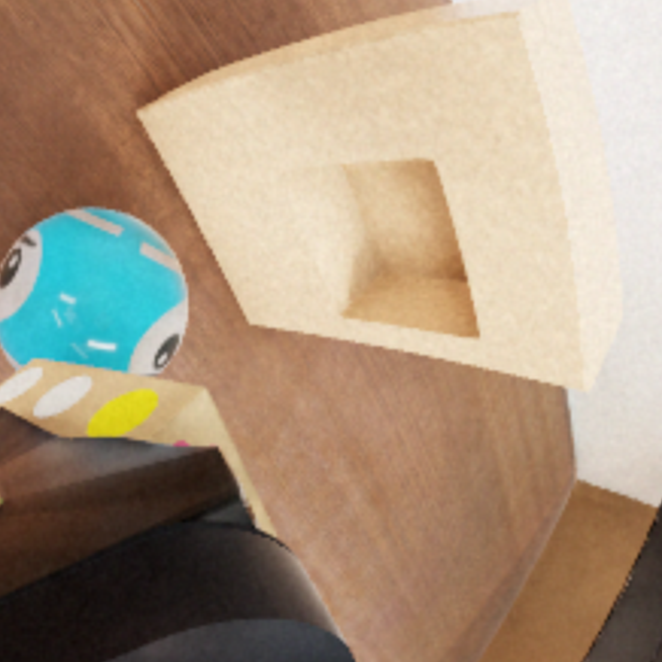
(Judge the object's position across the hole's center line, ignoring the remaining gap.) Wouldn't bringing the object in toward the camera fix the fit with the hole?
No
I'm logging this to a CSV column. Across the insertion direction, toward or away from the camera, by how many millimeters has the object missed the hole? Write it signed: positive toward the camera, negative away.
21.3
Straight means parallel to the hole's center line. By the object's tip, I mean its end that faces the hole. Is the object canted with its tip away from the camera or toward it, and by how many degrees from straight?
Tip away from the camera, 6°
